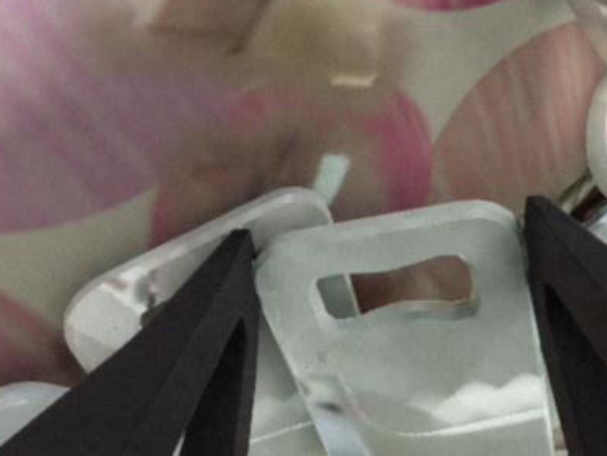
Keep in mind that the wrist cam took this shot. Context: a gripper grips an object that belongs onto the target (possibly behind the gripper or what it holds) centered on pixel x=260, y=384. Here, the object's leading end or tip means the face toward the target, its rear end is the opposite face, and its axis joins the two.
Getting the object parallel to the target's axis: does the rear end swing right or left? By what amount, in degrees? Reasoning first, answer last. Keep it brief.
Leading end at (418, 363)
10 mm back along its center line: (422, 409)
If it were straight, that would be at (445, 402)
The difference has a component of 24.0 px left
At about 5.29 px/mm, that's 24.0 / 5.29 = 4.5 mm
Its rear end leans asin(4.5 / 10) = 27° that way, so its leading end points right
Answer: Right, 27 degrees
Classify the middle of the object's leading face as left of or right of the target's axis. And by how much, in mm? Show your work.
Leading end at (418, 363), target at (260, 384)
Gap along the axis ≈ 13.5 mm
Pushed straight on, it lands at (386, 317)
Its miss has a component of 142.7 px right
Scale that way ≈ 4.89 px/mm
Offset = 142.7 / 4.89 = 29.2 mm
Answer: Right, 29.2 mm
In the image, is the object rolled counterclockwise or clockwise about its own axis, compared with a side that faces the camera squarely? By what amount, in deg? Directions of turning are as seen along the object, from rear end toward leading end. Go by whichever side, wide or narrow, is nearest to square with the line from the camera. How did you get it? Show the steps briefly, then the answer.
Across its leading end, its midline runs from (302, 381) to (537, 344)
Square to the camera, that would run from (299, 372) to (538, 354)
So it's rolled about 7° counterclockwise
Answer: Counterclockwise, 7 degrees
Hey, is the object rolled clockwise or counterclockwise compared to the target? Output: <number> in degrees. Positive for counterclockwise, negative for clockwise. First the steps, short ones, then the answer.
Across its leading end, its midline runs from (302, 381) to (537, 344)
Matched to the target, that would run from (302, 379) to (538, 346)
So it's rolled about 2° counterclockwise
Answer: 2
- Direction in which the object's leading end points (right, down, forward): [-0.02, -0.51, 0.86]
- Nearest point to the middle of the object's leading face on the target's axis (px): (284, 440)
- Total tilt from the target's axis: 28 degrees
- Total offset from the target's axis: 29.7 mm
